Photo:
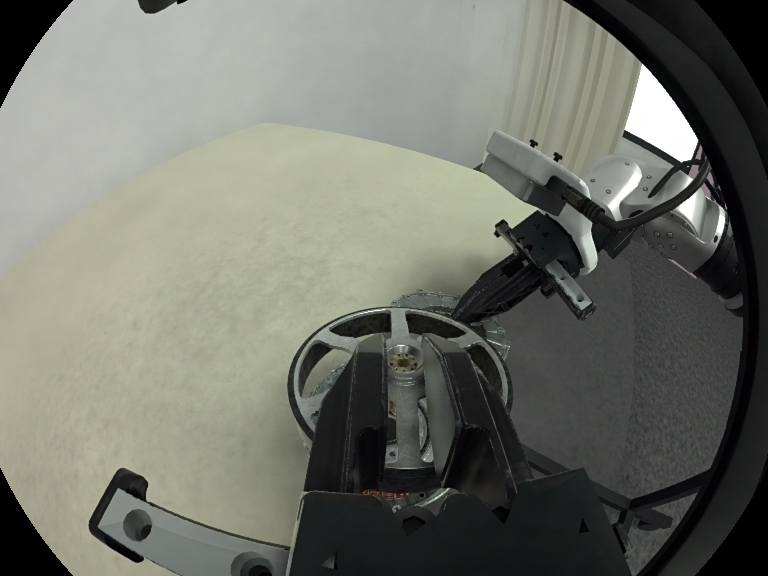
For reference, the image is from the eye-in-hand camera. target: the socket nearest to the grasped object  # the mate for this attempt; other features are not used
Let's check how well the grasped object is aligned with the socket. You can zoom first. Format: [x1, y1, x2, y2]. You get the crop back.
[320, 350, 470, 500]
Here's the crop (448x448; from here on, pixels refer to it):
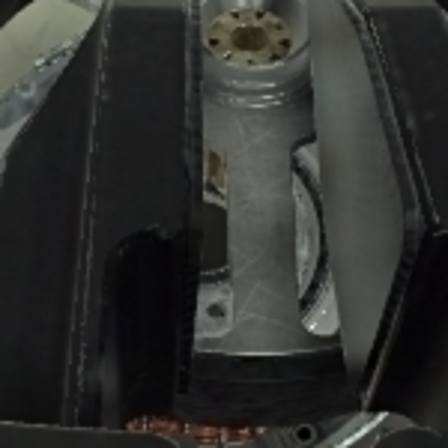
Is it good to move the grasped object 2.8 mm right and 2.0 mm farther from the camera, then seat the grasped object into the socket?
Not yet. That move goes the wrong way. Swing the grasped object's top 3.5° right and 14.0° closer to the camera, pivoting on its bottom. Shift the grasped object 2.8 mm left and 2.0 mm farther from the camera. Then push it straight in.
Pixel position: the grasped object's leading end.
[232, 178]
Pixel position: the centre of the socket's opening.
[202, 231]
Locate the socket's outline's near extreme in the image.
[194, 269]
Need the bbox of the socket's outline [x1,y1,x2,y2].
[161, 194, 244, 270]
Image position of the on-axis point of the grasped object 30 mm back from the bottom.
[249, 37]
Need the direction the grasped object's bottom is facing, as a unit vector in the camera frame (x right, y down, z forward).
[-0.03, 0.86, 0.51]
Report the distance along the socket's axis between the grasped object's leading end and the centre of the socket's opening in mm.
35.0 mm
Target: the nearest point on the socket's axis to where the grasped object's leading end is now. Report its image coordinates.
[216, 162]
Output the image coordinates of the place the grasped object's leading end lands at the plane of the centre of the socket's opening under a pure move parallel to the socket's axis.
[215, 244]
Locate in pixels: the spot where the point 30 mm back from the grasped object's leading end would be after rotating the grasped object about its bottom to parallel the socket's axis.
[254, 88]
